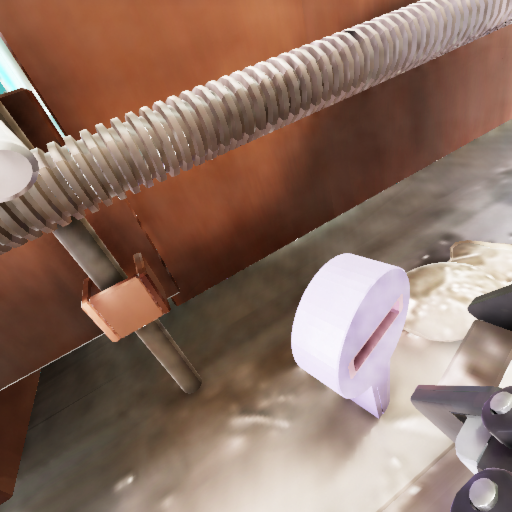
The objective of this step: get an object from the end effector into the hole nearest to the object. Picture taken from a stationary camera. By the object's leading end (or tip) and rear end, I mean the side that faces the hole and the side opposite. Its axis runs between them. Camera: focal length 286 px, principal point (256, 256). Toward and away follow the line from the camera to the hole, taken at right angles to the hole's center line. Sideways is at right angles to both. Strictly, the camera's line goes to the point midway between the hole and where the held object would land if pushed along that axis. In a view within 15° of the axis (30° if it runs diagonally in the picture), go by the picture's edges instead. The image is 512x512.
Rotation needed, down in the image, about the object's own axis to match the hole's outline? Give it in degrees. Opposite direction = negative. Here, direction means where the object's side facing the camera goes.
-9.4

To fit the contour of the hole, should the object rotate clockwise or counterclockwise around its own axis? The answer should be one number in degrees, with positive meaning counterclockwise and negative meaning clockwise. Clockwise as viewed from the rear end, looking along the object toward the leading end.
-9.4

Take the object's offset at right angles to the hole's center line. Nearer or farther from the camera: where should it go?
farther

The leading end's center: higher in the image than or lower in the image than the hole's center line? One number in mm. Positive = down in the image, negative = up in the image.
-3

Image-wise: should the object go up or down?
Down

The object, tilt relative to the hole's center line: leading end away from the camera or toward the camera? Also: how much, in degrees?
0.7 degrees away

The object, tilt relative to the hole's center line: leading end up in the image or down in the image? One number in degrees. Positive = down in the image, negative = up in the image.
-2.4

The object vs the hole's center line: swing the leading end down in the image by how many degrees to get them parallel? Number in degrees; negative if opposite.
2.4
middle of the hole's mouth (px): (378, 334)
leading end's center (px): (453, 360)
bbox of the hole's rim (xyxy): [353, 298, 399, 373]
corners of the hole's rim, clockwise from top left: (399, 298), (399, 312), (355, 373), (353, 359)
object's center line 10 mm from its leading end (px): (485, 376)
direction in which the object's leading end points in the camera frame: [-0.63, -0.29, 0.72]
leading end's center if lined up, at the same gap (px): (451, 368)
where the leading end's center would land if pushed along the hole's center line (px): (379, 327)
